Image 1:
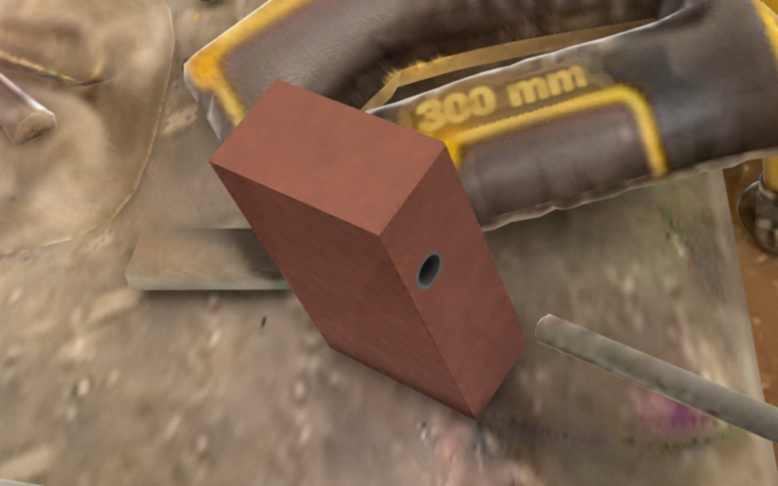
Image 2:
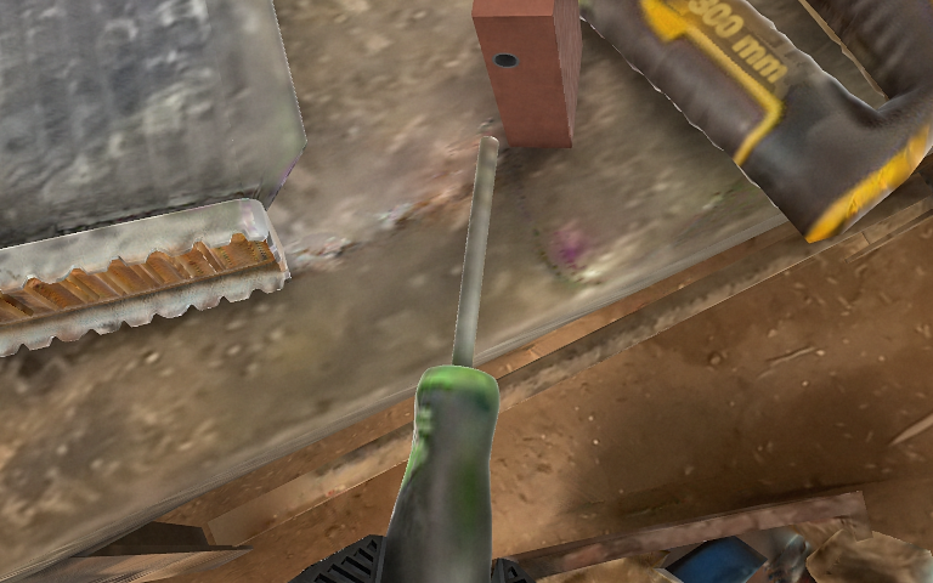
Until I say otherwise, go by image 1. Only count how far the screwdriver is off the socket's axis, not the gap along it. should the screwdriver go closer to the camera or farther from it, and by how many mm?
farther from the camera, 1.0 mm

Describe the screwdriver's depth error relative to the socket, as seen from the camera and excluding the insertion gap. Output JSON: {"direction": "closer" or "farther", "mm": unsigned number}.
{"direction": "closer", "mm": 1.0}

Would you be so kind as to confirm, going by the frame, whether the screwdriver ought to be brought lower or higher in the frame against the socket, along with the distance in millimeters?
Higher, 1.2 mm

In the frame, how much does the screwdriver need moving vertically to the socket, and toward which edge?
1.2 mm, toward the top edge

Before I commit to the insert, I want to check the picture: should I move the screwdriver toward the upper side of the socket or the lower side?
Move it toward the upper side in the picture.
